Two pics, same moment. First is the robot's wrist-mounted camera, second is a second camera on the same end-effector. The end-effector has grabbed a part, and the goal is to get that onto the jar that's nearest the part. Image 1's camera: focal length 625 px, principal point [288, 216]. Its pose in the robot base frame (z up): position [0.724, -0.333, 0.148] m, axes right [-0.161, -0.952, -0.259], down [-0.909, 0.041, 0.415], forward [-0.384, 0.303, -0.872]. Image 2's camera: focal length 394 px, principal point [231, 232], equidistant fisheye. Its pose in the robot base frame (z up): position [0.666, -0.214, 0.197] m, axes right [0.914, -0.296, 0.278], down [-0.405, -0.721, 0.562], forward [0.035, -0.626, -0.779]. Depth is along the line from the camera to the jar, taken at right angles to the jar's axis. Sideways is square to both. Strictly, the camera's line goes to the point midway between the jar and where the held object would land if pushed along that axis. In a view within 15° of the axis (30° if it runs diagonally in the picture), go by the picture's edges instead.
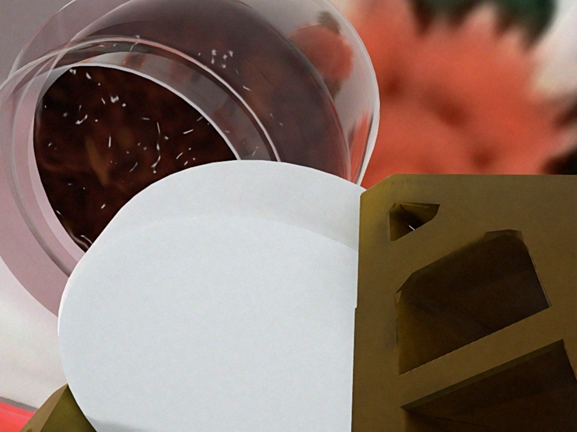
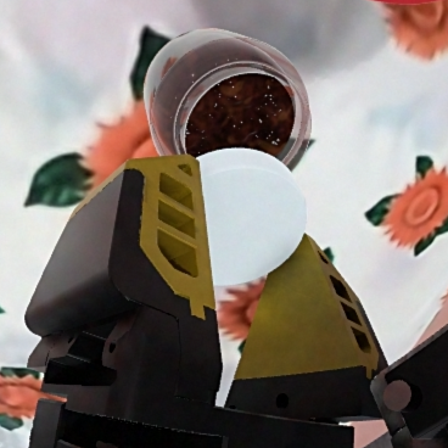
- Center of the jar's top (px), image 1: [113, 218]
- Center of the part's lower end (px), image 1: [272, 336]
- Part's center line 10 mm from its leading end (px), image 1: [255, 385]
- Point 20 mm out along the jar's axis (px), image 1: [33, 284]
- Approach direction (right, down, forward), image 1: [0.26, -0.41, 0.87]
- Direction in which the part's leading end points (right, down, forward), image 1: [0.19, -0.50, 0.85]
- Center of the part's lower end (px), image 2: [229, 214]
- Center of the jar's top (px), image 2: [249, 136]
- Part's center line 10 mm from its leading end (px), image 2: [234, 230]
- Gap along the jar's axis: 5.4 mm
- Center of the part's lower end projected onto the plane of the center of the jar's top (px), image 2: [225, 207]
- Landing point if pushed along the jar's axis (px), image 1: [281, 315]
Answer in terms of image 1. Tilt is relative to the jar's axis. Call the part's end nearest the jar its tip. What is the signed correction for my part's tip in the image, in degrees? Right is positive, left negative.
6°
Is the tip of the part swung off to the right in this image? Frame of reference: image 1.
No.
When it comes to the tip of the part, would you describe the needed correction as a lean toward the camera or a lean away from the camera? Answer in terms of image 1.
Away
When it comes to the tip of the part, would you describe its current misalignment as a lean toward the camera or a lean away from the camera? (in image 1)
Toward
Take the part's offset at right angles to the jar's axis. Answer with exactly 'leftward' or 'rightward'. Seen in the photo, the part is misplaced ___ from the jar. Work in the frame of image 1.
rightward
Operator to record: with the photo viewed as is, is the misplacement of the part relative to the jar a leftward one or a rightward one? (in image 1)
Rightward
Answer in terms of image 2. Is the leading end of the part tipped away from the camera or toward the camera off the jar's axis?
Toward
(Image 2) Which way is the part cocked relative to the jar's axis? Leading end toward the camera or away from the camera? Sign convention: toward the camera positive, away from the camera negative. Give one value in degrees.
2
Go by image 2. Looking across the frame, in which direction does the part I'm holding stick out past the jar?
To the left.
